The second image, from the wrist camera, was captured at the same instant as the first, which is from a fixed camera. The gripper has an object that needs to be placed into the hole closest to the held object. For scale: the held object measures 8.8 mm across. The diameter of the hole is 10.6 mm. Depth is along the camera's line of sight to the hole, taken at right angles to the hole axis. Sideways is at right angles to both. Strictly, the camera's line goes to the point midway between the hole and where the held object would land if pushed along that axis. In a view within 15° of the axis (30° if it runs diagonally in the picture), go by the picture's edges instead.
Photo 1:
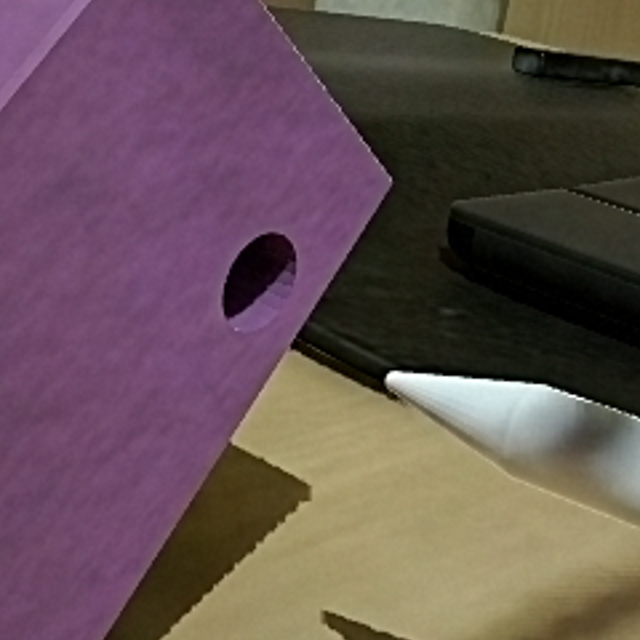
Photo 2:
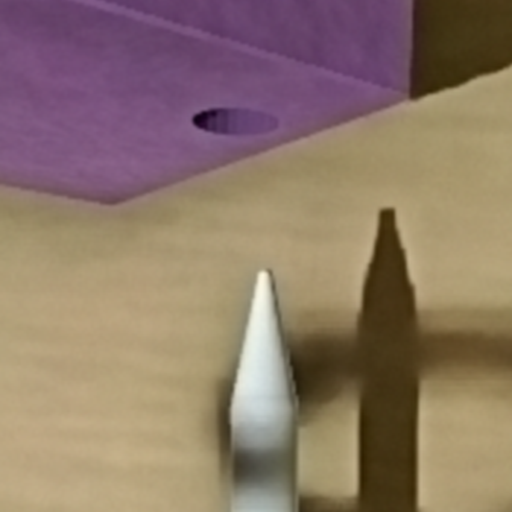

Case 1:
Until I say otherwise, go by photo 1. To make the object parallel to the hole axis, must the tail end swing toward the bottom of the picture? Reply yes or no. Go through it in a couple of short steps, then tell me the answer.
Leading end at (388, 379)
20 mm back along its center line: (558, 442)
If it were straight, that would be at (555, 455)
The difference has a component of 13.3 px toward the top of the picture
At about 11.34 px/mm, that's 13.3 / 11.34 = 1.2 mm
Its tail end leans asin(1.2 / 20) = 3° that way, so its leading end points toward the bottom of the picture
=> Yes
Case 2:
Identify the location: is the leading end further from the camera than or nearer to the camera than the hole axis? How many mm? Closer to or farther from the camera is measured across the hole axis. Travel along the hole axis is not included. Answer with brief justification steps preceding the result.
Photo 1: leading end at (388, 379), hole at (260, 282)
Photo 2: leading end at (265, 269), hole at (236, 122)
Let g be the gap along the axis, d the offset away from photo 1's camera, and s the offset downward in photo 1
s ≈ 3.6 mm
In photo 1 it looks 15.6 mm out along the axis: 0.77 g + 0.63 d - 0.01 s = 15.6
In photo 2 it looks 3.8 mm across the axis (right is positive): 0.93 d - 0.38 s = 3.8
Solving: g = 15.8 mm, d = 5.6 mm
=> 5.6 mm further
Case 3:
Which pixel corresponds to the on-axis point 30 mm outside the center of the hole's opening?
(494, 384)
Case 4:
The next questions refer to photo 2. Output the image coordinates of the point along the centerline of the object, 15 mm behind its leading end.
(264, 390)
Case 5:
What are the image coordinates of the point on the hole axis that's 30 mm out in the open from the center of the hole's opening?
(234, 381)
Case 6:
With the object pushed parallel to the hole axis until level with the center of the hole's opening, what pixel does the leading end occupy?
(266, 136)
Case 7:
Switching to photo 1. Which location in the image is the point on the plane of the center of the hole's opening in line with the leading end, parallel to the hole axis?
(276, 327)
